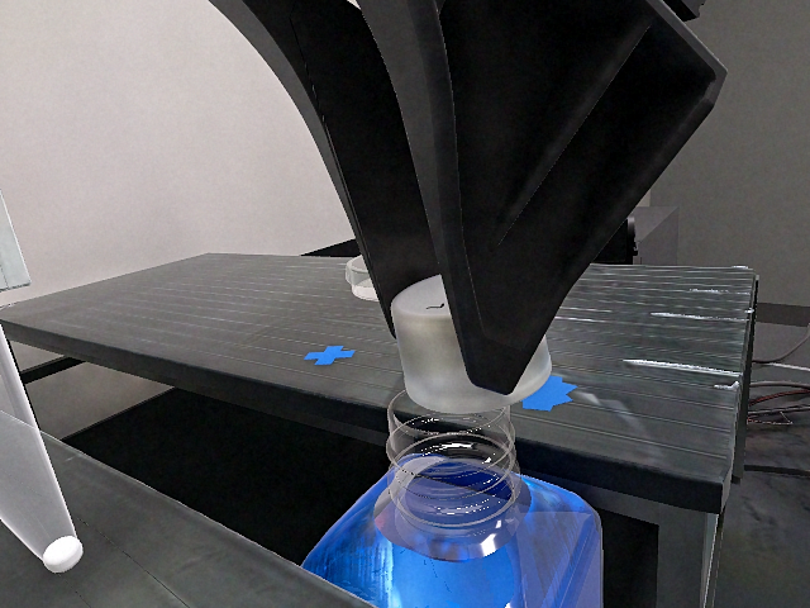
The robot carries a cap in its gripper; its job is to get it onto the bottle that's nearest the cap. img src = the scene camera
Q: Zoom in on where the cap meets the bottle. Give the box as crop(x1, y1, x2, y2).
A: crop(290, 250, 590, 550)
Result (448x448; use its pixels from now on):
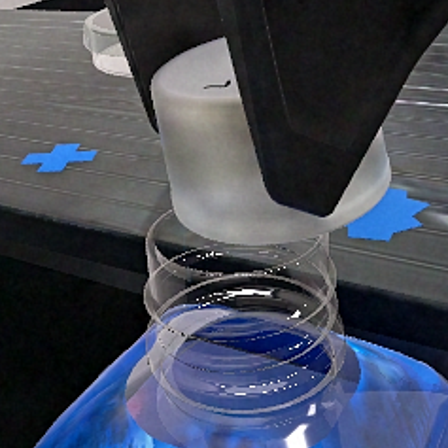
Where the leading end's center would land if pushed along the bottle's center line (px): (281, 214)
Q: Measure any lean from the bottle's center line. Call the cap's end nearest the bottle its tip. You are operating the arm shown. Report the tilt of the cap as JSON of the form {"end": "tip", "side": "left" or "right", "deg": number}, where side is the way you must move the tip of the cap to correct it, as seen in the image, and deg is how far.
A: {"end": "tip", "side": "left", "deg": 6}
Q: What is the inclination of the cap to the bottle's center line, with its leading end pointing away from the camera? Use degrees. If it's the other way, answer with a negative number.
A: 3
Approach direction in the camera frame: [0.11, 0.95, 0.28]
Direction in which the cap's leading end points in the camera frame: [0.21, 0.92, 0.32]
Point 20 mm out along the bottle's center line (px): (225, 127)
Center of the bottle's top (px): (235, 228)
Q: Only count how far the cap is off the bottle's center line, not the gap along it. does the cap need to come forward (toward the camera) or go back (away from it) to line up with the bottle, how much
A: forward, 4.5 mm
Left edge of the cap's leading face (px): (174, 203)
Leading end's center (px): (279, 185)
